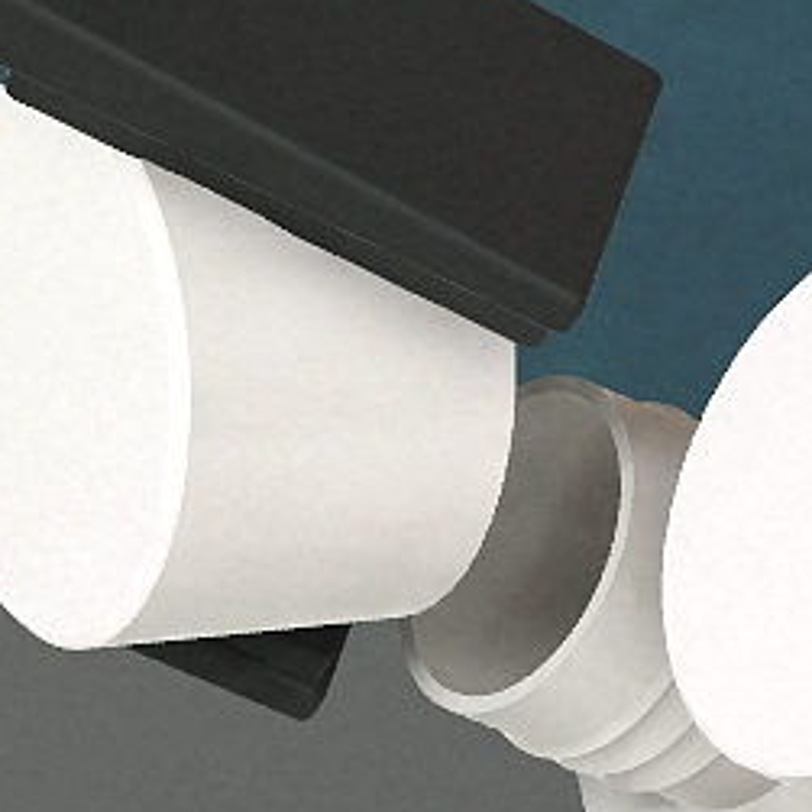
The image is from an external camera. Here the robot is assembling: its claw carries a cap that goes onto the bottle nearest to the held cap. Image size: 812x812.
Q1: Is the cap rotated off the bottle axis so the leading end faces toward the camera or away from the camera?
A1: toward
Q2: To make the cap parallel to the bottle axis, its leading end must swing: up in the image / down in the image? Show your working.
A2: Leading end at [376, 335]
20 mm back along its center line: [126, 354]
If it were straight, that would be at [157, 239]
The difference has a component of 118.3 px down in the image
At about 14.33 px/mm, that's 118.3 / 14.33 = 8.3 mm
Its rear end leans asin(8.3 / 20) = 25° that way, so its leading end points up in the image
Answer: down
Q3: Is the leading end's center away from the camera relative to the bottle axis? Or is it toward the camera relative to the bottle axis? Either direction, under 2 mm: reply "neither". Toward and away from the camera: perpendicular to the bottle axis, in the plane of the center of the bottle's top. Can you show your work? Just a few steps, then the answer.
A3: Leading end at [376, 335], bottle at [513, 542]
Gap along the axis ≈ 18.5 mm
Pushed straight on, it lands at [571, 420]
Its miss has a component of 4.4 px toward the camera
Scale that way ≈ 7.9 px/mm
Offset = 4.4 / 7.9 = 0.6 mm
Answer: neither
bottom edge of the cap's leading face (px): [365, 609]
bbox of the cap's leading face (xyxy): [242, 53, 518, 616]
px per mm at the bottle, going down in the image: 13.8
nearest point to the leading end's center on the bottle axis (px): [317, 460]
